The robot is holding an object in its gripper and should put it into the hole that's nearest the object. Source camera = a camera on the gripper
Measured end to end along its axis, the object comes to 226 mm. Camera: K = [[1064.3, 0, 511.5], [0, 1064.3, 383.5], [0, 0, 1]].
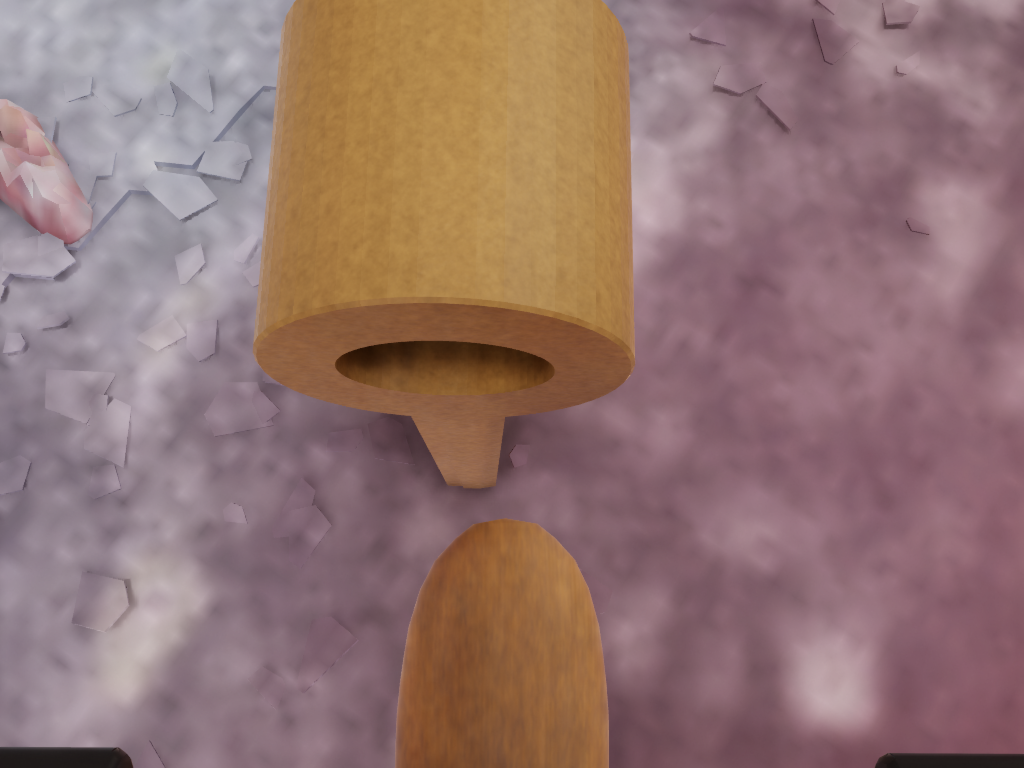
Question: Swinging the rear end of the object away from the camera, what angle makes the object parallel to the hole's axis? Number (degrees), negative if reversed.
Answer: -9
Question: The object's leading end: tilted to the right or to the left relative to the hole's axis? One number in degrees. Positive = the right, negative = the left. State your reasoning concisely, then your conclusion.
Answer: Leading end at (506, 518)
20 mm back along its center line: (504, 663)
If it were straight, that would be at (503, 664)
The difference has a component of 1.3 px to the right
At about 7.3 px/mm, that's 1.3 / 7.3 = 0.2 mm
Its rear end leans asin(0.2 / 20) = 1° that way, so its leading end points to the left
Answer: -1
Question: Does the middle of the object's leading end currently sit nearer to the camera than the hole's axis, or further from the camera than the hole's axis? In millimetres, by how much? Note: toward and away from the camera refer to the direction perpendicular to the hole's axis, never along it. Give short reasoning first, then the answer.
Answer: Leading end at (506, 518), hole at (445, 370)
Gap along the axis ≈ 20.5 mm
Pushed straight in, it lands at (508, 379)
Its miss has a component of 7.4 px further from the camera
Scale that way ≈ 2.06 px/mm
Offset = 7.4 / 2.06 = 3.6 mm
Answer: Further, 3.6 mm
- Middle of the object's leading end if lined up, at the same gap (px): (440, 512)
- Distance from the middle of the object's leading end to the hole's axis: 9.8 mm
